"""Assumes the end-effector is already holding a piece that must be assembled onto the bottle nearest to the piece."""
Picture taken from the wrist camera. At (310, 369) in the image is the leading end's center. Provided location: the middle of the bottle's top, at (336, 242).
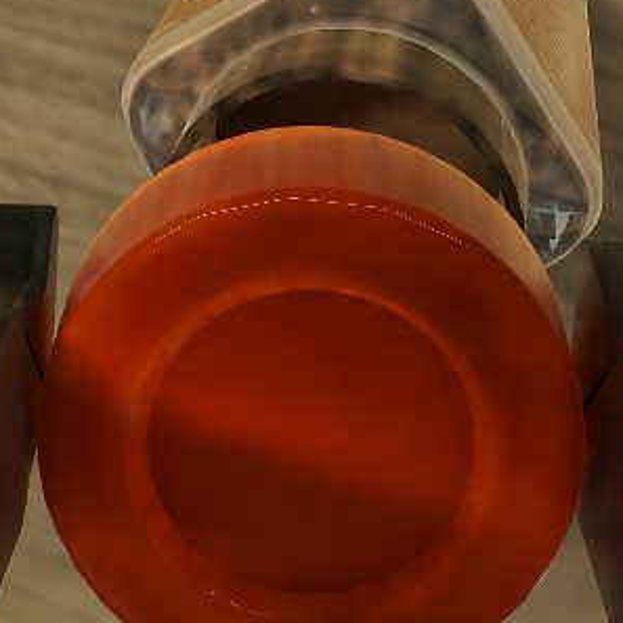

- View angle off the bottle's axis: 25.1°
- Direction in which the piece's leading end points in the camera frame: [0.04, -0.22, 0.97]
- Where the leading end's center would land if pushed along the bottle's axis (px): (337, 258)

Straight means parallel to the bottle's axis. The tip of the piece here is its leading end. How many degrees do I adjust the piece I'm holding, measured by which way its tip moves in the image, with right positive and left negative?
5.0°

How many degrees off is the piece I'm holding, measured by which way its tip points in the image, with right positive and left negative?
-5.0°

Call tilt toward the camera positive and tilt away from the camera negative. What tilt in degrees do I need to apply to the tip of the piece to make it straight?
+6.0°

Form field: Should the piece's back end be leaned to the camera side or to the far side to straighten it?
The back end should be leaned 6.0° to the far side.

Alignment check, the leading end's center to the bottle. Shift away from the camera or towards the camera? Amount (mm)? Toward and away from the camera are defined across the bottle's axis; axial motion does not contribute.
2 mm towards

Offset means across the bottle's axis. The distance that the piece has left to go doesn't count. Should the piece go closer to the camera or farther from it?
Closer
